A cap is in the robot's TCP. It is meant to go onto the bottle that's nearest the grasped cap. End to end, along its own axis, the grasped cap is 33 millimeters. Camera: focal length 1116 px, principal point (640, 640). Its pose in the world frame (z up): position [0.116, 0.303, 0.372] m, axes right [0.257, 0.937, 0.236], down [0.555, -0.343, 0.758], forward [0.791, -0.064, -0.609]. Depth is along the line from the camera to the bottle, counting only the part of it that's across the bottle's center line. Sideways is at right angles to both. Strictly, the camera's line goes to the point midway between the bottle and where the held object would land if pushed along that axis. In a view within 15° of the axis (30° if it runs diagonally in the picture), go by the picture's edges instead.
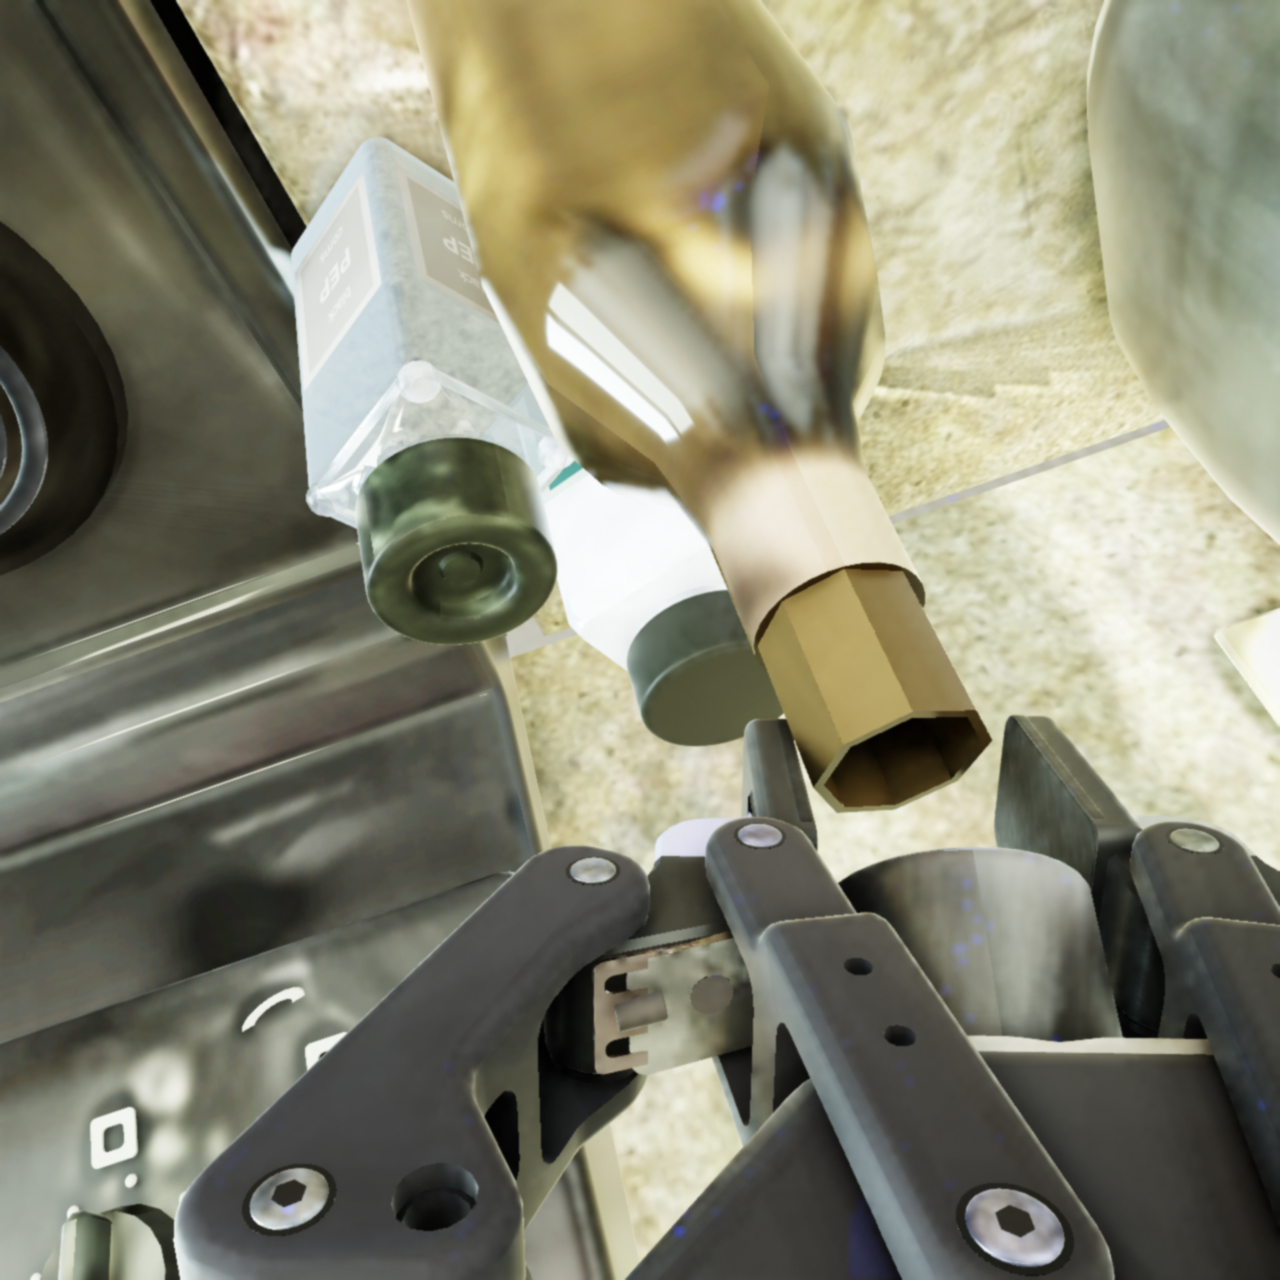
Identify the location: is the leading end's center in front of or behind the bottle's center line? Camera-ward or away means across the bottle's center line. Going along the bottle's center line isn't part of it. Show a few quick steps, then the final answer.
Leading end at (951, 894), bottle at (903, 763)
Gap along the axis ≈ 22.1 mm
Pushed straight on, it lands at (883, 744)
Its miss has a component of 26.0 px toward the viewer
Scale that way ≈ 3.51 px/mm
Offset = 26.0 / 3.51 = 7.4 mm
=> in front

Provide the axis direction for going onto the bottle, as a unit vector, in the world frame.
[0.00, 0.00, -1.00]

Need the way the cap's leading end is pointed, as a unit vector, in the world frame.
[-0.01, 0.27, -0.96]

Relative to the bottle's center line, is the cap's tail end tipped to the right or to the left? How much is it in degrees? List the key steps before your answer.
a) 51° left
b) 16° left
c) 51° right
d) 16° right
Leading end at (951, 894)
10 mm back along its center line: (963, 977)
If it were straight, that would be at (987, 972)
The difference has a component of 23.5 px to the left
At about 8.85 px/mm, that's 23.5 / 8.85 = 2.7 mm
Its tail end leans asin(2.7 / 10) = 16° that way, so its leading end points to the right
=> b

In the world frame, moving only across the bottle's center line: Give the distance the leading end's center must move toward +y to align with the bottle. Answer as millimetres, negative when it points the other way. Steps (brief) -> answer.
Move to the right ≈ 1.3 mm, along [-0.13, 0.99, 0.00]
Move away from the viewer ≈ 7.4 mm, along [0.99, 0.13, 0.00]
y: 1.3 × 0.99 + 7.4 × 0.13 = 2.2 mm
=> 2.2

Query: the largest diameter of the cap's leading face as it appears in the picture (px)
266 px

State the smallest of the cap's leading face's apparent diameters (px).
95 px

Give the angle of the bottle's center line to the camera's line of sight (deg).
63°
